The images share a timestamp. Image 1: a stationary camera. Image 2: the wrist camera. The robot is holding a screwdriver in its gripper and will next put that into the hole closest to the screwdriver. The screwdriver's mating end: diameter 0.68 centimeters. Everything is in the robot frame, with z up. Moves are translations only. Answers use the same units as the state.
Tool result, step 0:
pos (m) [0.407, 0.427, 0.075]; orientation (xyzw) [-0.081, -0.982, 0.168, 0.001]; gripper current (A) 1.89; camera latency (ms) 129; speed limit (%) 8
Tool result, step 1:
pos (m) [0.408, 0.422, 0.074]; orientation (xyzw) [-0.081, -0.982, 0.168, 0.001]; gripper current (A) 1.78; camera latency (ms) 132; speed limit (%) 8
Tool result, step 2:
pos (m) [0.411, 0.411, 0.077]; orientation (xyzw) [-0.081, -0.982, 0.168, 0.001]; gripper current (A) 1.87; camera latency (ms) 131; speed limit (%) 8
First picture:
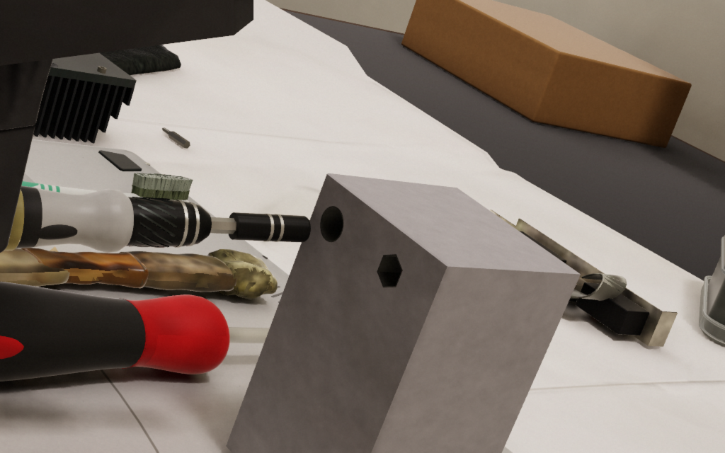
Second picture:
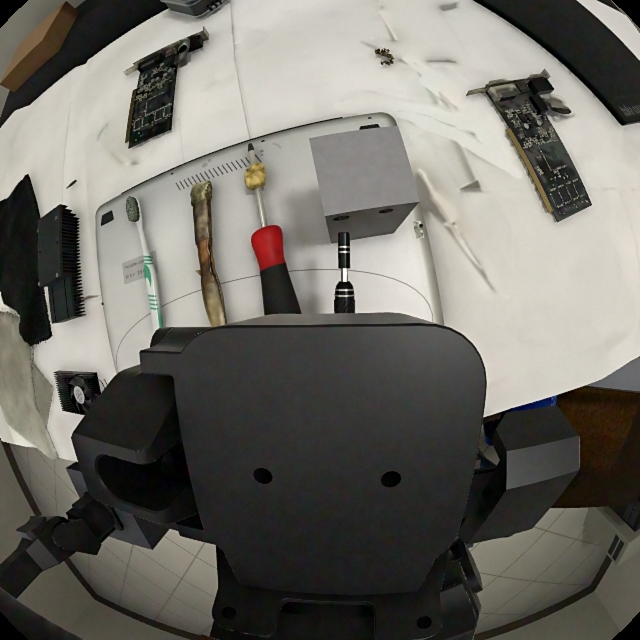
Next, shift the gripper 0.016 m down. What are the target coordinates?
[0.411, 0.411, 0.061]
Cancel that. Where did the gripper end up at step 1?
[0.408, 0.422, 0.074]
